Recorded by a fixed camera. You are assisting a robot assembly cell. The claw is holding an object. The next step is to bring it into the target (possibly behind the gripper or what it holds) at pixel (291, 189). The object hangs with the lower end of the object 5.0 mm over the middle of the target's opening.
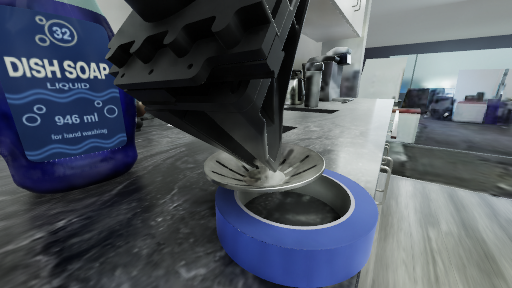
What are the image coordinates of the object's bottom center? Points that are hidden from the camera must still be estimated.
(264, 179)

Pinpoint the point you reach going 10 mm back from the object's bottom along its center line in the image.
(263, 167)

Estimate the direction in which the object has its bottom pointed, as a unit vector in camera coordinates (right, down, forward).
[0.05, 0.95, 0.30]

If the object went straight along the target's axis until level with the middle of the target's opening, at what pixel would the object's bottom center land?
(263, 185)

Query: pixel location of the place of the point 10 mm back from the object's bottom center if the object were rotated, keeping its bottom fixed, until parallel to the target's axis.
(264, 166)

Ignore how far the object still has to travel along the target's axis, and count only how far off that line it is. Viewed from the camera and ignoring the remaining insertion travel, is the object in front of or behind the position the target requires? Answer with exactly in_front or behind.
behind

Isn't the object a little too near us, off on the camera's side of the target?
No
